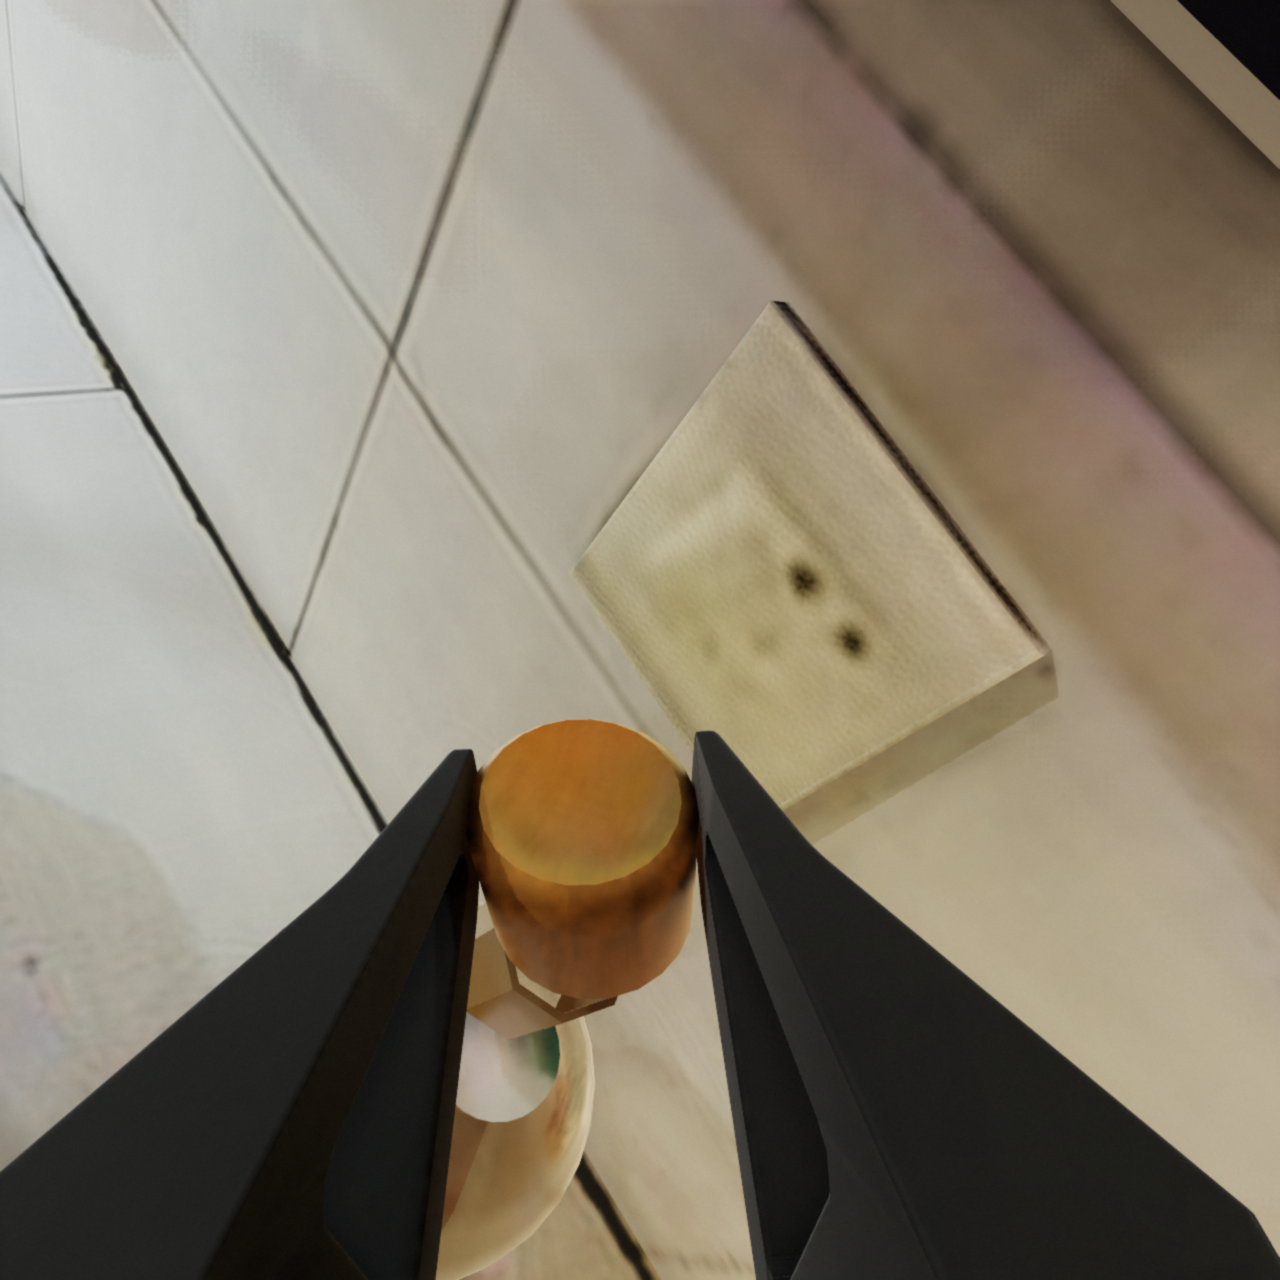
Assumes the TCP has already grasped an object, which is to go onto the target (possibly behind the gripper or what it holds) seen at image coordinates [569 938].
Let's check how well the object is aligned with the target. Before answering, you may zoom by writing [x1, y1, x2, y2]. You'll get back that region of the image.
[360, 720, 830, 1190]
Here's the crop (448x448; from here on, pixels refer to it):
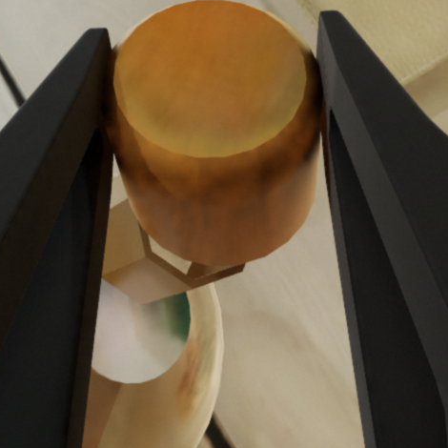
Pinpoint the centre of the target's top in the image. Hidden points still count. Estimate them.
(199, 207)
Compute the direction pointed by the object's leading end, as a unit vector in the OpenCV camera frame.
[-0.04, 0.75, 0.67]
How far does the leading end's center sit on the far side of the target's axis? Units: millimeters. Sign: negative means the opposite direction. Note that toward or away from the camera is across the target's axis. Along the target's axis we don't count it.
-3.5
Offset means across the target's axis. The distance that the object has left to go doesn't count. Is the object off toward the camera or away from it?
toward
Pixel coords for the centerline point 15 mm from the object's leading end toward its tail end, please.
(221, 121)
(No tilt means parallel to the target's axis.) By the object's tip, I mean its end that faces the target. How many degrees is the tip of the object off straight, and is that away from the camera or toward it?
18°, away from the camera
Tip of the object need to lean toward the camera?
Yes
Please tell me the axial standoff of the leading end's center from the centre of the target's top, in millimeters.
19.6
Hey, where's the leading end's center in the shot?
(222, 168)
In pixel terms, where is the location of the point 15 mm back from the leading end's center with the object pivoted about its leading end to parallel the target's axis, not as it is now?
(265, 144)
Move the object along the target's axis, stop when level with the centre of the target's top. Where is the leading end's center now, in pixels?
(176, 193)
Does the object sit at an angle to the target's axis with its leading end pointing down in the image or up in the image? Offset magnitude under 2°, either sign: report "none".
Down
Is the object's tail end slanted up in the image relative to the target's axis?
Yes
